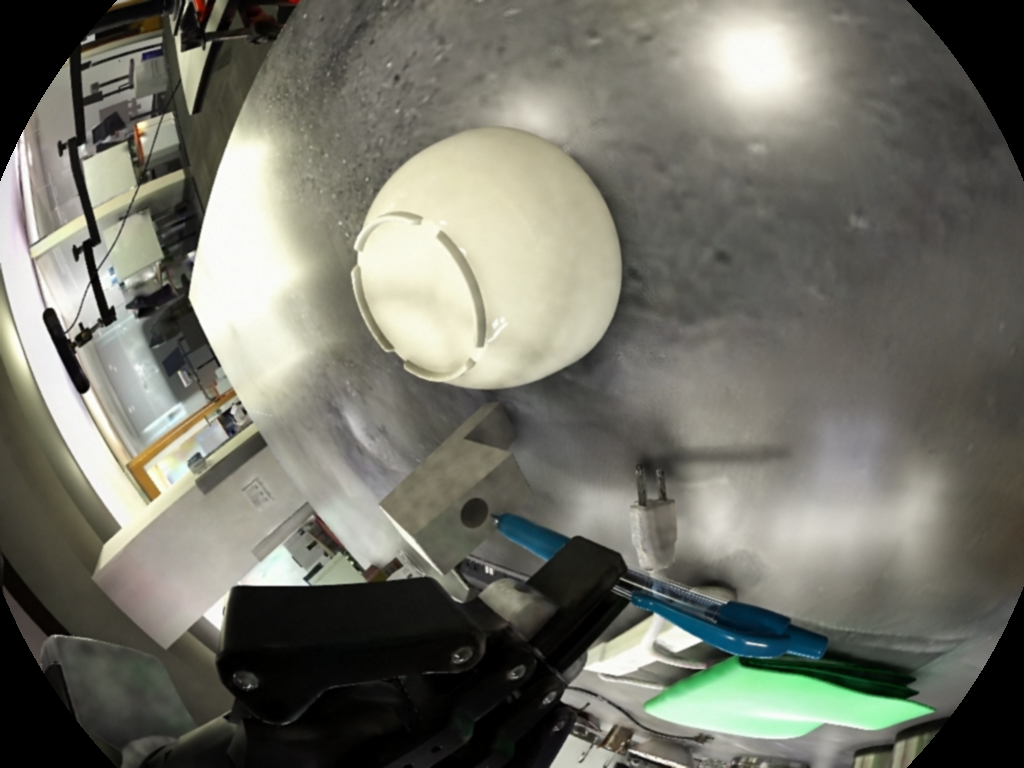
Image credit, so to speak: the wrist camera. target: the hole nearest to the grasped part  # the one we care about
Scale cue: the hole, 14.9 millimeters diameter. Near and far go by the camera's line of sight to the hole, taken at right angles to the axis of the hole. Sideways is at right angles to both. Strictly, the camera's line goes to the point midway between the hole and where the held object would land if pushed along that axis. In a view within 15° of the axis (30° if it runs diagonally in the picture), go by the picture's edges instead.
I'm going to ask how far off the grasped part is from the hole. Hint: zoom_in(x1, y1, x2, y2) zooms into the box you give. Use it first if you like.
zoom_in(450, 450, 580, 580)
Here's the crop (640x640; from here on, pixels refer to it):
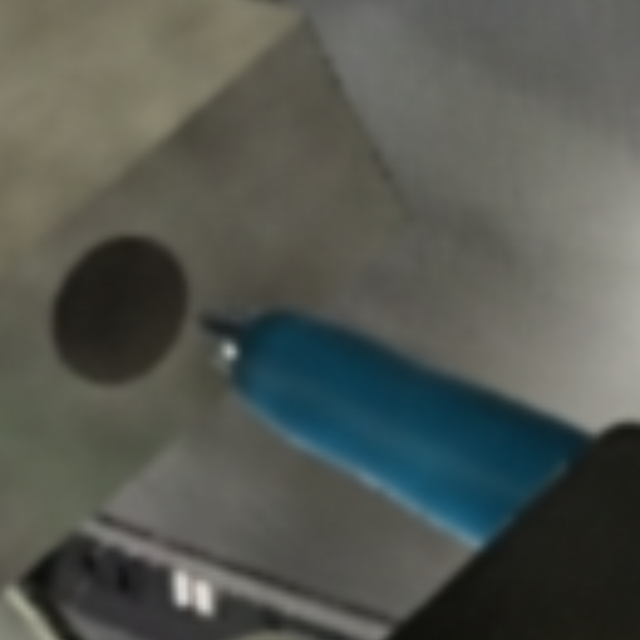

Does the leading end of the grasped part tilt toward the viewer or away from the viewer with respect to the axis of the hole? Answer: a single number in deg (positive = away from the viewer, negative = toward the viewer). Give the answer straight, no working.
+4

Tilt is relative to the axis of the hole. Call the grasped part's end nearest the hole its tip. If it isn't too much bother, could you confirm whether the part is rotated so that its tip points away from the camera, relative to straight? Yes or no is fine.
Yes

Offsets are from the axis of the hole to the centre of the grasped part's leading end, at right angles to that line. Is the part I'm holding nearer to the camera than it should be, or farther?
It's farther than it should be.

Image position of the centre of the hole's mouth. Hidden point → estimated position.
(121, 311)

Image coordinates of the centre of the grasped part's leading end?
(206, 323)

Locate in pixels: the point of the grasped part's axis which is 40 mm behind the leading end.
(472, 460)

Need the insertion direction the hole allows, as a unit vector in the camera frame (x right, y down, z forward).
[-0.60, -0.02, 0.80]

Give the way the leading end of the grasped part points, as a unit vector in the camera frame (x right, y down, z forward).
[-0.55, 0.01, 0.84]

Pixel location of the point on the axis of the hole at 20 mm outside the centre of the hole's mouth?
(244, 379)

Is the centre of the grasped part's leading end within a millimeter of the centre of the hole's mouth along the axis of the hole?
no

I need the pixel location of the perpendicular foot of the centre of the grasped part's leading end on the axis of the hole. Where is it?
(151, 328)

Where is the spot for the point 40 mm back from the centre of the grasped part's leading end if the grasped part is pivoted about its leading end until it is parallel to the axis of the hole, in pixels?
(498, 470)

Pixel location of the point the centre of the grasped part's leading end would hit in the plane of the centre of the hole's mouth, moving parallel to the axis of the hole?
(176, 307)
